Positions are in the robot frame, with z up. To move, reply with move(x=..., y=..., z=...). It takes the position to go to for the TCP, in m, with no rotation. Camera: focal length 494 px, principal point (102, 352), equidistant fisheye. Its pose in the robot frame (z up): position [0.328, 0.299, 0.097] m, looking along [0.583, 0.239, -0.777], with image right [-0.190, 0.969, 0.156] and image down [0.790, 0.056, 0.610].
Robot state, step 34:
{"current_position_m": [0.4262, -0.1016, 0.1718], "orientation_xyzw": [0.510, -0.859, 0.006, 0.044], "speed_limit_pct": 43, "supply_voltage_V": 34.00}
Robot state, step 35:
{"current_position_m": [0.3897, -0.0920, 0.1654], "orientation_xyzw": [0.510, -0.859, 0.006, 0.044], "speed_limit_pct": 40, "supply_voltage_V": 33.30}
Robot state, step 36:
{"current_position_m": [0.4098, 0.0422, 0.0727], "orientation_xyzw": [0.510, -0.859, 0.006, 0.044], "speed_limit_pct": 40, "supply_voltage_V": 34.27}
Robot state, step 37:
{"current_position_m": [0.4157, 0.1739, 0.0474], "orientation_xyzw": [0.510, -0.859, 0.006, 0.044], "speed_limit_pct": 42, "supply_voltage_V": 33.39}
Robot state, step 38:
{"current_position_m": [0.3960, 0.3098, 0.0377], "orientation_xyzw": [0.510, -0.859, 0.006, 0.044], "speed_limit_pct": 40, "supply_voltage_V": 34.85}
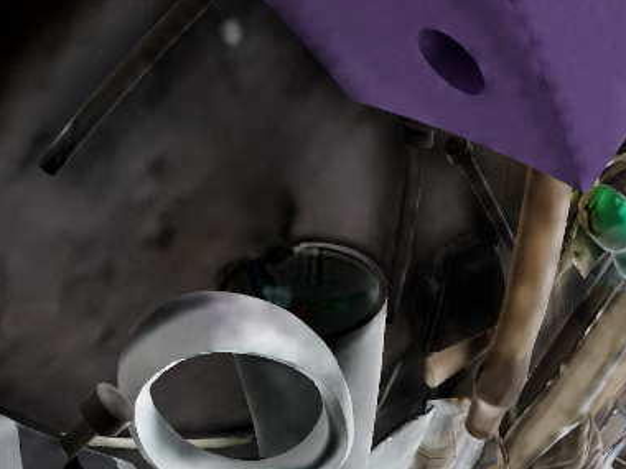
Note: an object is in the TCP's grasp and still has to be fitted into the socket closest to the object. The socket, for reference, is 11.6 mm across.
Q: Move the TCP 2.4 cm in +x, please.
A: move(x=0.4200, y=0.3098, z=0.0377)

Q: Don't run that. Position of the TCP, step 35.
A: [0.3897, -0.0920, 0.1654]

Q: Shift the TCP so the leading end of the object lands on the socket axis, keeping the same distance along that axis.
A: move(x=0.3955, y=0.3089, z=0.0393)
